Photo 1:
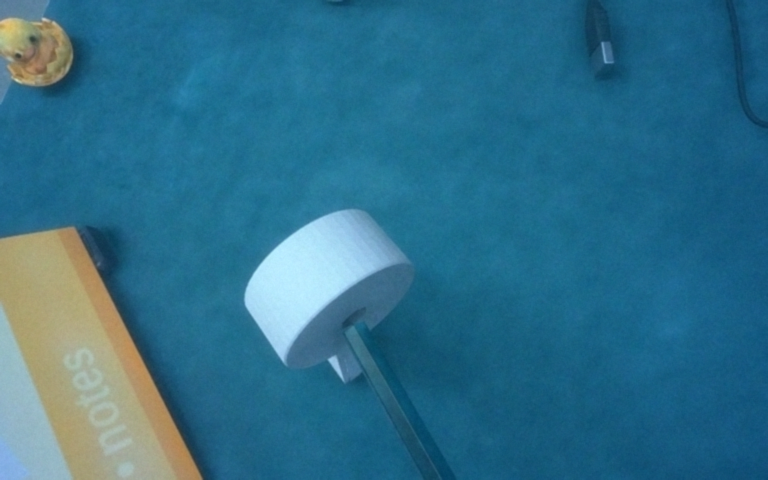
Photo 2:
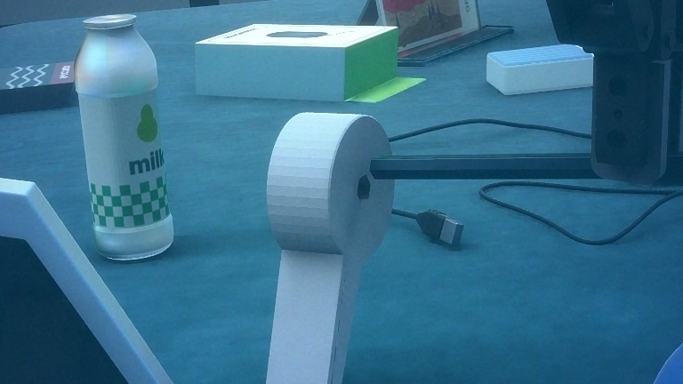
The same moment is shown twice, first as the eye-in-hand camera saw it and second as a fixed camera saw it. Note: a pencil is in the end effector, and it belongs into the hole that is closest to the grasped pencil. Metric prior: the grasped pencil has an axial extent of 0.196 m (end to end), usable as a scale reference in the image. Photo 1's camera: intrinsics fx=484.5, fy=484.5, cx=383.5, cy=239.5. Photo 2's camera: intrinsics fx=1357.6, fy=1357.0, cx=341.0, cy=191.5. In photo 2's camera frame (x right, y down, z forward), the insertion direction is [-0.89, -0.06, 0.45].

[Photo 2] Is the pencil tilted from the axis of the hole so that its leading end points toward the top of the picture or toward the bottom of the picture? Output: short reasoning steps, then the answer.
Leading end at (375, 167)
50 mm back along its center line: (504, 166)
If it were straight, that would be at (512, 175)
The difference has a component of 8.1 px toward the top of the picture
At about 3.05 px/mm, that's 8.1 / 3.05 = 2.7 mm
Its back end leans asin(2.7 / 50) = 3° that way, so its leading end points toward the bottom of the picture
So: Down

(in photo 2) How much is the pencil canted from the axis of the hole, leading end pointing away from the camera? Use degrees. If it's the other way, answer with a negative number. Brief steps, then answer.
If it were straight, the pencil would be seen about 65° from end-on
It's seen about 57° from end-on
Its back end leans 65 - 57 = 8° nearer to the camera, so its leading end points further from the camera
So: 8

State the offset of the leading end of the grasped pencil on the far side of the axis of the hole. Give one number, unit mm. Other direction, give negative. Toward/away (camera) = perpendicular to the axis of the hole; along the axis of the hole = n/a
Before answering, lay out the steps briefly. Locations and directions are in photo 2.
Photo 2: leading end at (375, 167), hole at (363, 189)
Photo 1: leading end at (353, 329), hole at (354, 317)
Let g be the gap along the axis, d the offset away from photo 2's camera, and s the offset downward in photo 2
s ≈ -7.9 mm
In photo 2 it looks 3.6 mm out along the axis: 0.9 g + 0.44 d = 3.6
In photo 1 it looks -2.2 mm across the axis (right is positive): 1.0 d - 0.04 s = -2.2
Solving: g = 5.2 mm, d = -2.5 mm
So: -2.5
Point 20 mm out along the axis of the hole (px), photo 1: (391, 366)
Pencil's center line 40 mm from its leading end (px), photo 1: (423, 450)
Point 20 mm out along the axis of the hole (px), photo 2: (416, 192)
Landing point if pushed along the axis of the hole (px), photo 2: (362, 166)
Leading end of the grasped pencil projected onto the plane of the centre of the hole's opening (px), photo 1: (343, 316)
